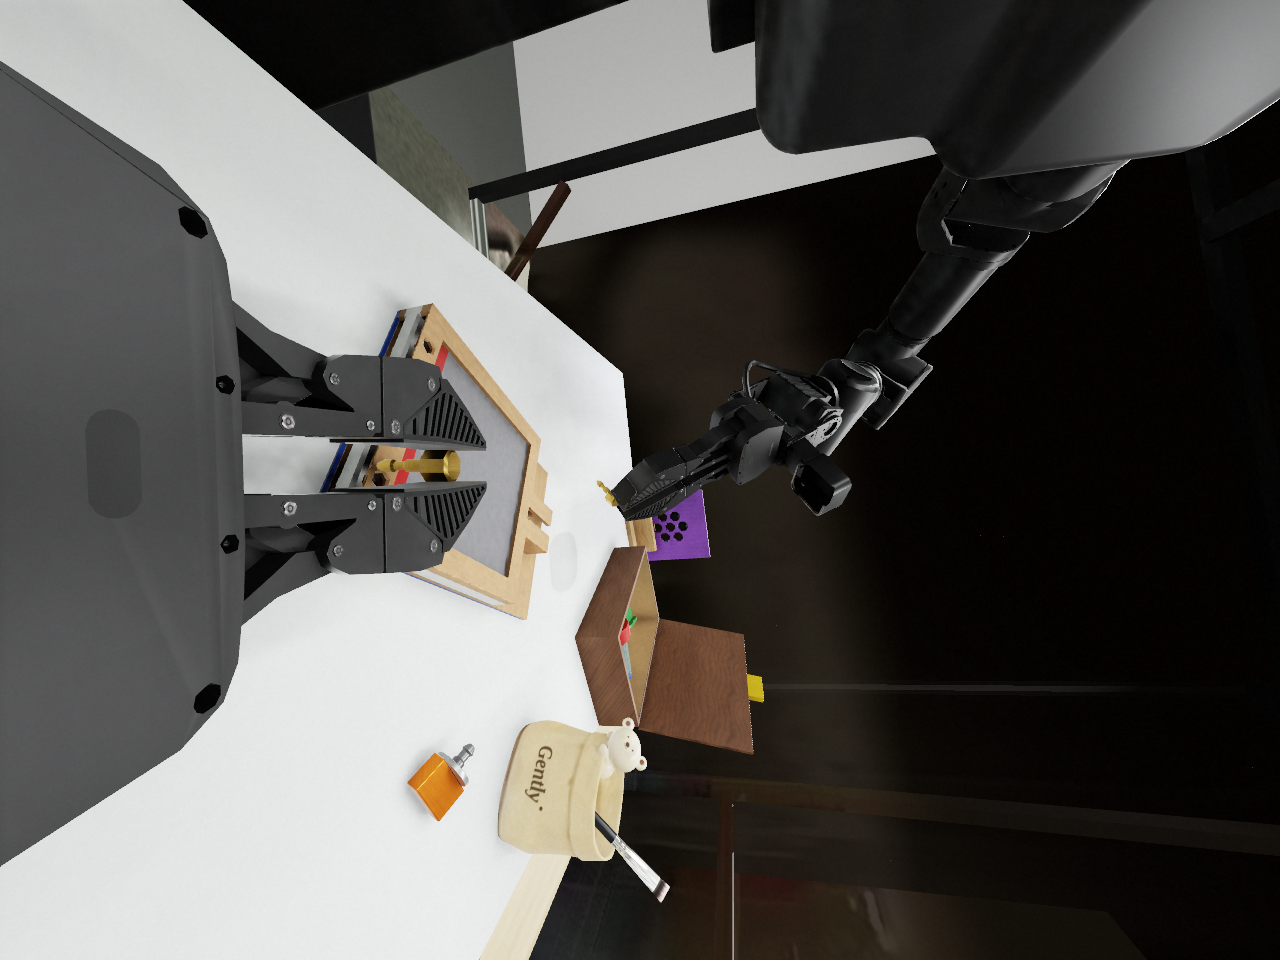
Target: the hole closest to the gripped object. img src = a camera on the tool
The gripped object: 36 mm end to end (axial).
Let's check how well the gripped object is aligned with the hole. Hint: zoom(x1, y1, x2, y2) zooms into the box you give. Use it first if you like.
zoom(330, 380, 450, 500)
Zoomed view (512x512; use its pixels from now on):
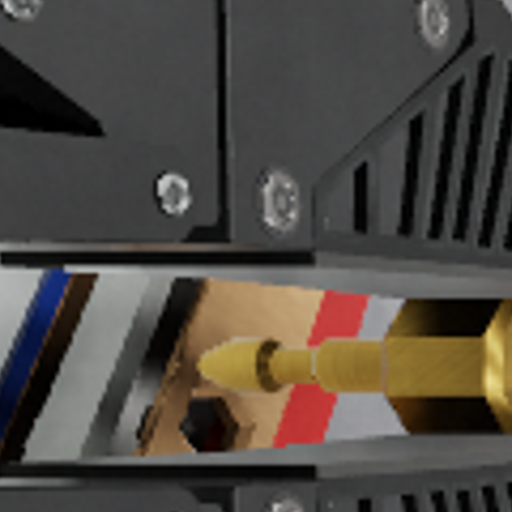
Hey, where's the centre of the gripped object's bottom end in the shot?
(203,365)
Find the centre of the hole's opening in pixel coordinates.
(218,427)
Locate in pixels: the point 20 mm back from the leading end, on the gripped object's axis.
(382,366)
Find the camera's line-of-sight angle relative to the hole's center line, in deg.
46
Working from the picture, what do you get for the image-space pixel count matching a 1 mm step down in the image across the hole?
9.0
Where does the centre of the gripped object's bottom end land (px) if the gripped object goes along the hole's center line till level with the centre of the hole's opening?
(195,366)
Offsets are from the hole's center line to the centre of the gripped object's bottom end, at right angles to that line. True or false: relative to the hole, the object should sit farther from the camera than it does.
True
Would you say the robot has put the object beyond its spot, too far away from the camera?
No
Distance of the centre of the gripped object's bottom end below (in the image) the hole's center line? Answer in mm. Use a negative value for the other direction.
-6.9
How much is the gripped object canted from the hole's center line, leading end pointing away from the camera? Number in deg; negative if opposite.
-10
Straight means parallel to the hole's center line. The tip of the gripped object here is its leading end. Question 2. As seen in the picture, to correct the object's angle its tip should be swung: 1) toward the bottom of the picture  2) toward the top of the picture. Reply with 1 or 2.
1
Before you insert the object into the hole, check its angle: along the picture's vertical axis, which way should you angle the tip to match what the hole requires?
Down
